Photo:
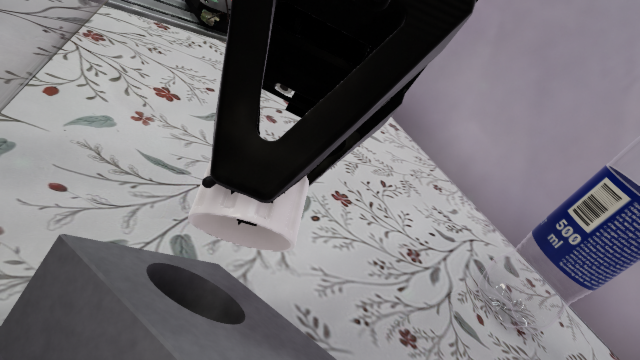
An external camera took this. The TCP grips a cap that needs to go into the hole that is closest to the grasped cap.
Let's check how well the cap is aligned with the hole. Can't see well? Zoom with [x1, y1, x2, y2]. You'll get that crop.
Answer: [60, 90, 330, 360]
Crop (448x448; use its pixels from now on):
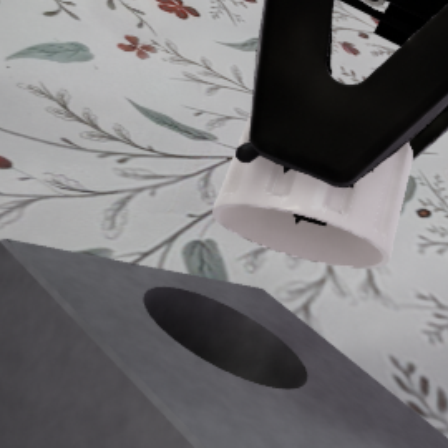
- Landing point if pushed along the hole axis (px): (235, 348)
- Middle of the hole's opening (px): (228, 335)

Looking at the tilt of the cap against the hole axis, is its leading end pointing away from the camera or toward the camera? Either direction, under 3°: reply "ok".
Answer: Toward

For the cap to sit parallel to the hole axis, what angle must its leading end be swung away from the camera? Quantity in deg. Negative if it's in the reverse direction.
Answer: 23

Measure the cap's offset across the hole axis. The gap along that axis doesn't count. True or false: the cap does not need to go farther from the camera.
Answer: False

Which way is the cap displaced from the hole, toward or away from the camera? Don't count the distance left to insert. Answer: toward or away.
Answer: toward
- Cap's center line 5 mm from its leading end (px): (310, 209)
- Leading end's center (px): (301, 238)

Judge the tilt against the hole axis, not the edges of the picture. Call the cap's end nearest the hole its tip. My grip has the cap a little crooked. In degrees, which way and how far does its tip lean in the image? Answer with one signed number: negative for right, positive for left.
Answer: -14°
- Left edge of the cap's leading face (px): (211, 212)
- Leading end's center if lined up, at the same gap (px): (293, 229)
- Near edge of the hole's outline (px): (210, 363)
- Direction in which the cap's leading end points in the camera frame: [-0.21, 0.89, -0.40]
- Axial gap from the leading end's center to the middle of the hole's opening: 19.5 mm
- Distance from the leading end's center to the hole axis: 4.4 mm
